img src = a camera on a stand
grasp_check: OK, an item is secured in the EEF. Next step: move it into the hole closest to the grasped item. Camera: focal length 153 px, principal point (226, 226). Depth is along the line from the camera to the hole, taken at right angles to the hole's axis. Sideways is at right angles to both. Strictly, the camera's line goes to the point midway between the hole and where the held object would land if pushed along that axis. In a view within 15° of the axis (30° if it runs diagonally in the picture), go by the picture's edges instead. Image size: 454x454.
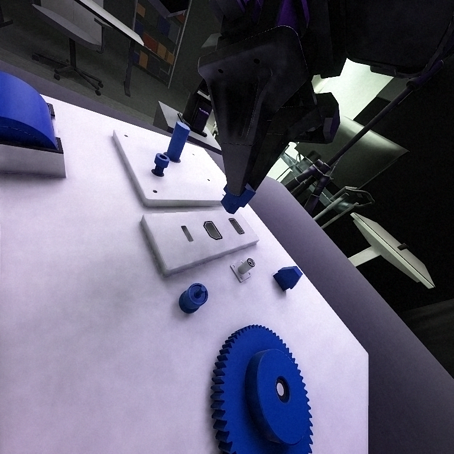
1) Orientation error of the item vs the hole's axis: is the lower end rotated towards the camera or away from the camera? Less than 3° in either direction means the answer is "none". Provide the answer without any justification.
Towards
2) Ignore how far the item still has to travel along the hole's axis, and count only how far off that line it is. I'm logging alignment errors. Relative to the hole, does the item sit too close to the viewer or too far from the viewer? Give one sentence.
It sits too far from the viewer.
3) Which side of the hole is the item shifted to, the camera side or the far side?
The far side, 4.7 mm.
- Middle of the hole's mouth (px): (212, 230)
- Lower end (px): (226, 207)
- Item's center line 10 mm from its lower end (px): (233, 198)
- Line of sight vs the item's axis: 66°
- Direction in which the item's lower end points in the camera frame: [-0.55, 0.67, 0.49]
